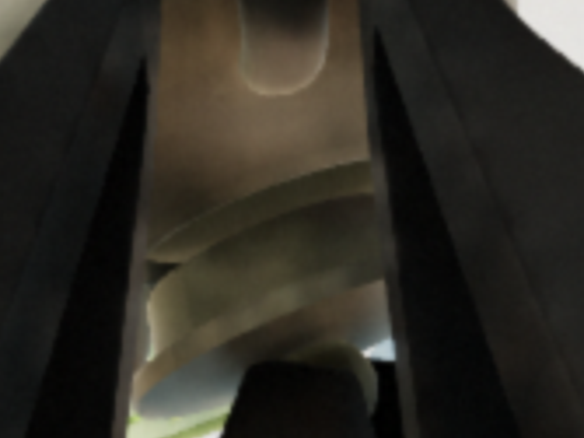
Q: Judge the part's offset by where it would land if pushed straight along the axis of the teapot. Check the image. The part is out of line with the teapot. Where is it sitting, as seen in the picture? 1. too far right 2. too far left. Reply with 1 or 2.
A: 2

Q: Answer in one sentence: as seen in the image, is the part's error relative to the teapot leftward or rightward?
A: Its error is leftward.

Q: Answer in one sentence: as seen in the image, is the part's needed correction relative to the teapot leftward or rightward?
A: Its needed correction is rightward.
